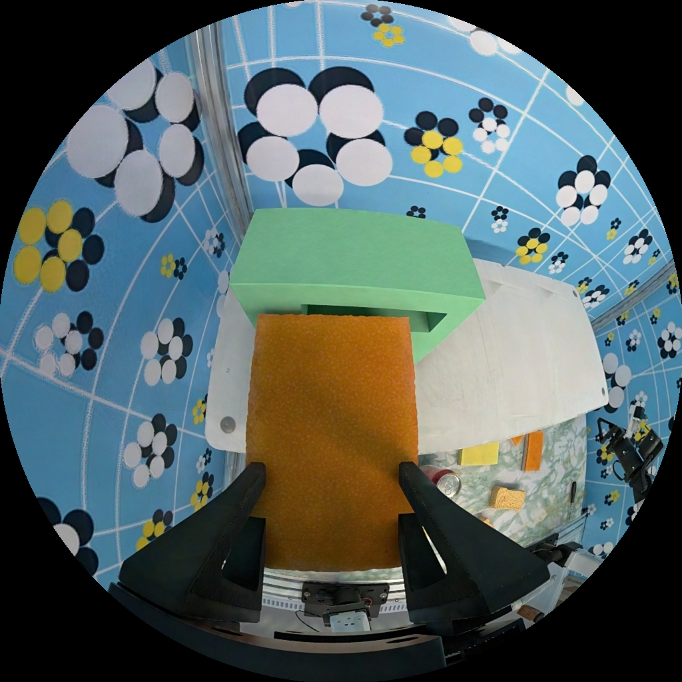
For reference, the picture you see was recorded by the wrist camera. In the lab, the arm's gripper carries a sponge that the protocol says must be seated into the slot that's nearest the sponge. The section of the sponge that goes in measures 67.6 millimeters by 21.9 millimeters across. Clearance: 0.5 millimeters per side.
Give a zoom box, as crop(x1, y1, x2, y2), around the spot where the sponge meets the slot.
crop(150, 250, 530, 630)
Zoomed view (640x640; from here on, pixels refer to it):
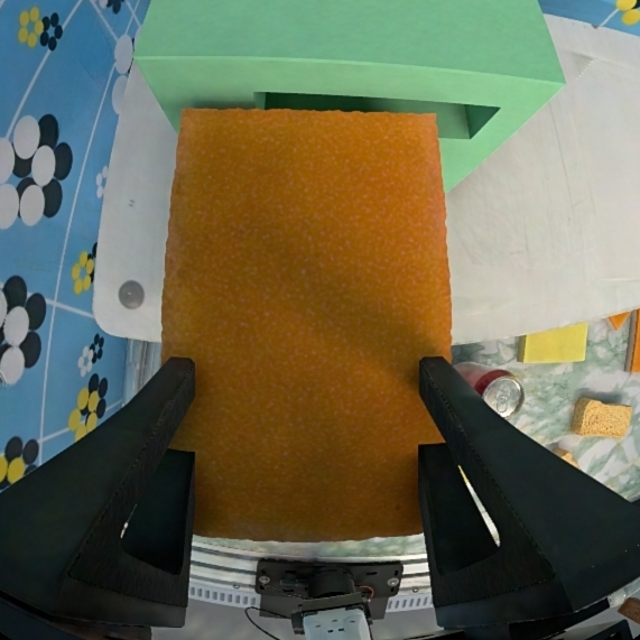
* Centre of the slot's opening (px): [376, 118]
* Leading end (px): [308, 124]
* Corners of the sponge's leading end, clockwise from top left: [182, 107], [436, 111], [415, 140], [201, 136]
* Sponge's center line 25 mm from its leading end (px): [307, 212]
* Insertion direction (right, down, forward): [0.02, -0.92, 0.38]
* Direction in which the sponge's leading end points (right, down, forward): [0.00, -0.95, 0.32]
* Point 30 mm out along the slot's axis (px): [380, 221]
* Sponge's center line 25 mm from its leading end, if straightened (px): [305, 211]
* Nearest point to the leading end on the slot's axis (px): [377, 126]
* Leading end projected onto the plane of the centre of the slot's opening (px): [308, 116]
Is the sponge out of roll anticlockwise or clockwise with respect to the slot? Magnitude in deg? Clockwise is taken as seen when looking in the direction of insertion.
Anticlockwise, 1°
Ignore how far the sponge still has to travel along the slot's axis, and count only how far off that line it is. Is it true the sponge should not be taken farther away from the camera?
No
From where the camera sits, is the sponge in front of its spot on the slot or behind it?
in front
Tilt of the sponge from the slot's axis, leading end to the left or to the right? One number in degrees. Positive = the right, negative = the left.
0
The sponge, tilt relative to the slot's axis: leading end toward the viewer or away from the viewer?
Toward
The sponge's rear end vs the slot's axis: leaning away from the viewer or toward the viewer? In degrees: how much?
Away, 4°
